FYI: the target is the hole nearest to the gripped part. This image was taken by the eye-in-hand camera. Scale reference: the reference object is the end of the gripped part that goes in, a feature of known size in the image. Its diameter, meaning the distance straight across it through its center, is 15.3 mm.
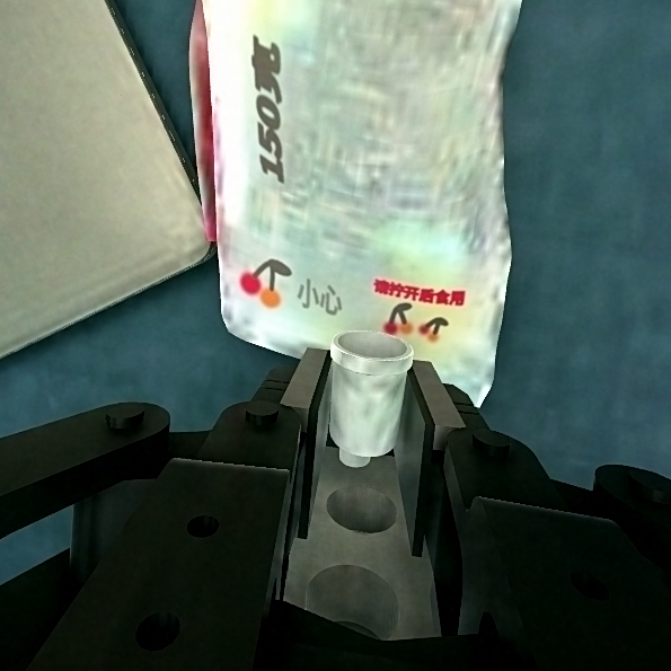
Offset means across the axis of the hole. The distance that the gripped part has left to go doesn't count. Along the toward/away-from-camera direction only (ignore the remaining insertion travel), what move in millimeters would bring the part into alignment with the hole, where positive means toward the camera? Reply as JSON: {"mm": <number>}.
{"mm": 8.9}
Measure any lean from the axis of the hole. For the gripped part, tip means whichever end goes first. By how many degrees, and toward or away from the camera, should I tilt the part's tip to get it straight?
5 degrees, toward the camera.
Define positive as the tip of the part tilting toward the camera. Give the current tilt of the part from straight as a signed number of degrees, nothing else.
-5
